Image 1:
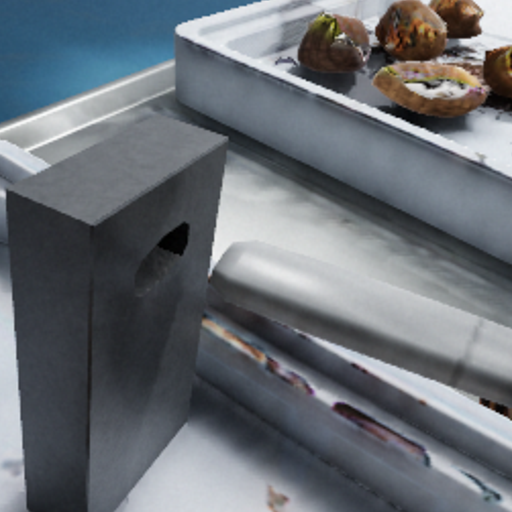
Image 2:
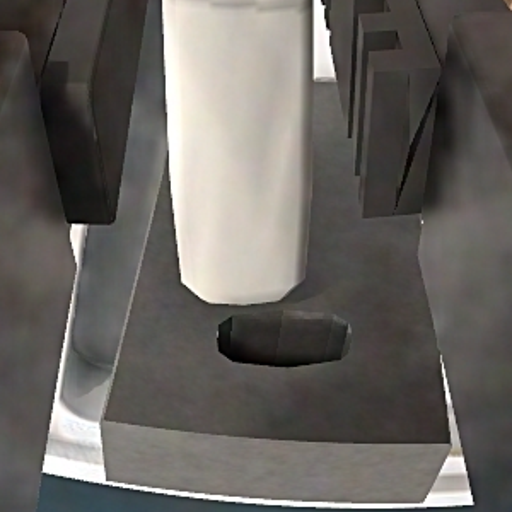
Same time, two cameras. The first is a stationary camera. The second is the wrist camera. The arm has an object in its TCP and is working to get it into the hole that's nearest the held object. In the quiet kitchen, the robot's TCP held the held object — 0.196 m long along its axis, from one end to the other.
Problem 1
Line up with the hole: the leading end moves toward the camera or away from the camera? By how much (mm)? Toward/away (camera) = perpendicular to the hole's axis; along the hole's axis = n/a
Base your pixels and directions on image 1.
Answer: toward, 6 mm
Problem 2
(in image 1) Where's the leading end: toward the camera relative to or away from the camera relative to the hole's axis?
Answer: away
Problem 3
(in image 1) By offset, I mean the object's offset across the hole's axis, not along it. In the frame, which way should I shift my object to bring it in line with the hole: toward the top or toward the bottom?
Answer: bottom
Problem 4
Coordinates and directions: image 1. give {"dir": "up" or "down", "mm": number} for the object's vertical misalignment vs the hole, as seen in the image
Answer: {"dir": "up", "mm": 5}
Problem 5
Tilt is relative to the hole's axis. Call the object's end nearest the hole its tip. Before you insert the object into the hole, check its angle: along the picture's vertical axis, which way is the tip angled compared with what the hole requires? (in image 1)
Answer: Down
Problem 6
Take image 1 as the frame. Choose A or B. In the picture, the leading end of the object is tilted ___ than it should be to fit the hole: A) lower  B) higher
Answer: A
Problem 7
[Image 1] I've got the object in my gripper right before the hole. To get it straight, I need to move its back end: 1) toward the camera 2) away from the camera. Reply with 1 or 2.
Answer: 1
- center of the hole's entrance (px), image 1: (163, 258)
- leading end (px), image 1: (218, 260)
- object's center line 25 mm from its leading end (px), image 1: (318, 297)
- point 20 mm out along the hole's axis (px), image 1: (239, 291)
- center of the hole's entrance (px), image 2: (285, 338)
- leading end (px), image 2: (243, 295)
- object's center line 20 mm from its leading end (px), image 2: (242, 208)
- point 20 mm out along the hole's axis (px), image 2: (297, 262)
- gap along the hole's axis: 11 mm
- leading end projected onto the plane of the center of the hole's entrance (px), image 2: (239, 333)
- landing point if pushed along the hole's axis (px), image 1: (180, 245)
